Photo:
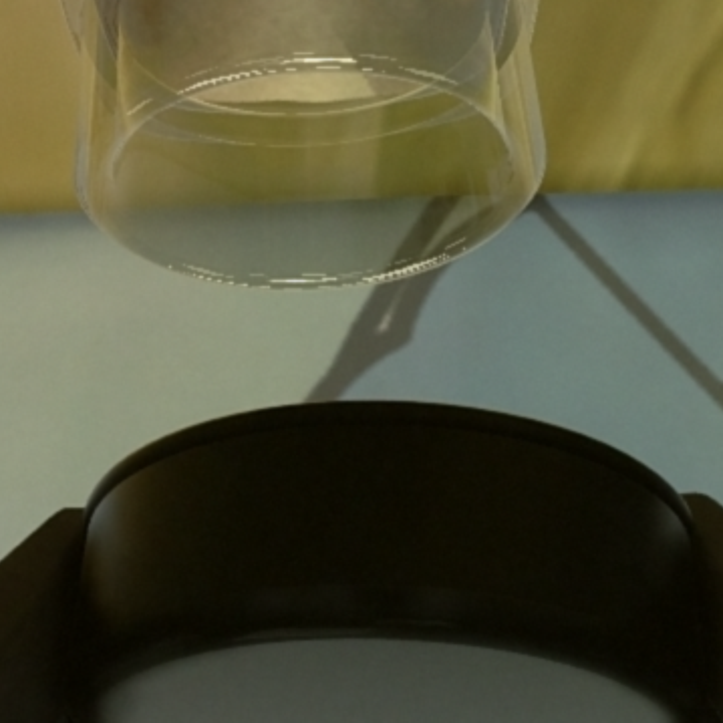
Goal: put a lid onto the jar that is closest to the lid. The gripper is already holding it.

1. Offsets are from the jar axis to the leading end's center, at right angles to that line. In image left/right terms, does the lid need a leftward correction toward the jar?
Yes
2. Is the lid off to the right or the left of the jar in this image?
The right
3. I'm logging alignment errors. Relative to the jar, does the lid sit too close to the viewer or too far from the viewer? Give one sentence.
It sits too far from the viewer.
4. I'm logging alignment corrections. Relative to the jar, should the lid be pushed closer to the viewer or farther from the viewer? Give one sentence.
It should be pushed closer to the viewer.
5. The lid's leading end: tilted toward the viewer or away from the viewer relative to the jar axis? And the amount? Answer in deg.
7 degrees away
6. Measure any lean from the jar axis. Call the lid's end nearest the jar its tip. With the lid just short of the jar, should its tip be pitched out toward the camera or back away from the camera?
Out toward the camera
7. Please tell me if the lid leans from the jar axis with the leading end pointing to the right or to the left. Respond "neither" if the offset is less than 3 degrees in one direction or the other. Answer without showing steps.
Right
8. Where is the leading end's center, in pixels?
(388, 542)
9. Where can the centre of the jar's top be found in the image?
(315, 193)
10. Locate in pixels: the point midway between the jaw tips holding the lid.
(385, 564)
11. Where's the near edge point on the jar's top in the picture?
(302, 58)
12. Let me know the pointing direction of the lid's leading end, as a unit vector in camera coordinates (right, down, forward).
[0.03, -0.76, 0.65]
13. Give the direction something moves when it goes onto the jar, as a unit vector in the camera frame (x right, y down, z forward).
[-0.08, -0.82, 0.56]
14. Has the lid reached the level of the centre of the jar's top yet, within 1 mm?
No
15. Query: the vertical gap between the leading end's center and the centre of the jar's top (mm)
26.8
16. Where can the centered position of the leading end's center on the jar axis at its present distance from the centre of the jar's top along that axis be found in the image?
(335, 528)
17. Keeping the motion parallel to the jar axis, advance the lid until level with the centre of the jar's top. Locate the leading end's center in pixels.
(362, 216)
